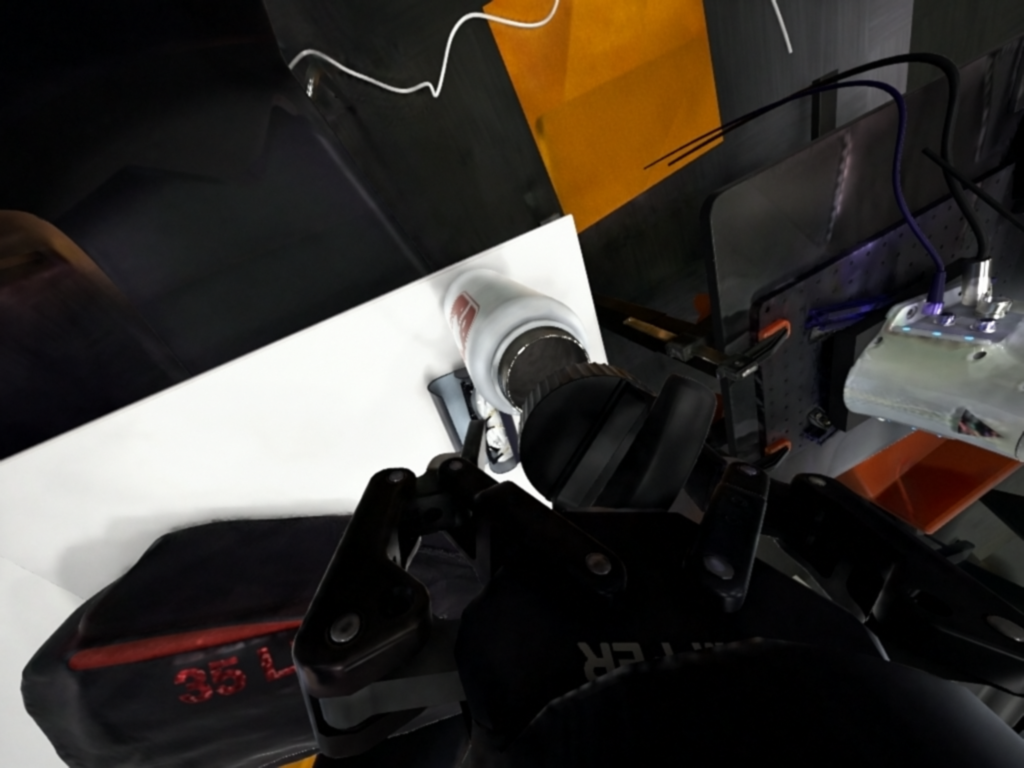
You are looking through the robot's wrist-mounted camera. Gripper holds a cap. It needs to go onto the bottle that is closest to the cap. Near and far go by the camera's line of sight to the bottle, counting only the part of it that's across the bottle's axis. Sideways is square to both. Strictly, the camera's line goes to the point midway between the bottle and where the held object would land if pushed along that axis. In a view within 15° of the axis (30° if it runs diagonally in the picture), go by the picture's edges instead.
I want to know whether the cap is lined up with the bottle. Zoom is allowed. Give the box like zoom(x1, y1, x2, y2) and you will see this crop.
zoom(380, 260, 700, 580)
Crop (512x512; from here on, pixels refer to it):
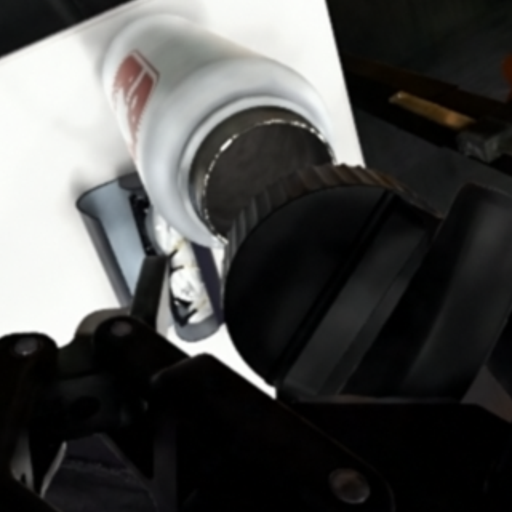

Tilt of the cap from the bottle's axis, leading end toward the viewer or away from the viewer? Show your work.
Leading end at (328, 266)
50 mm back along its center line: (375, 363)
If it were straight, that would be at (427, 375)
The difference has a component of 34.9 px toward the viewer
At about 2.79 px/mm, that's 34.9 / 2.79 = 12.5 mm
Its rear end leans asin(12.5 / 50) = 14° that way, so its leading end points away from the viewer
Answer: away

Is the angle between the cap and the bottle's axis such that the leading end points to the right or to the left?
right

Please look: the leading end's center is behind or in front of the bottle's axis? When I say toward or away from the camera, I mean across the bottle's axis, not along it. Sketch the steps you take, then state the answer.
Leading end at (328, 266), bottle at (272, 190)
Gap along the axis ≈ 47.6 mm
Pushed straight on, it lands at (273, 204)
Its miss has a component of 10.6 px away from the viewer
Scale that way ≈ 2.13 px/mm
Offset = 10.6 / 2.13 = 5.0 mm
Answer: behind

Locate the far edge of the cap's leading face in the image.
(389, 336)

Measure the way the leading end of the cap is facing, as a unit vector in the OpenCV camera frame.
[0.00, -0.32, 0.95]
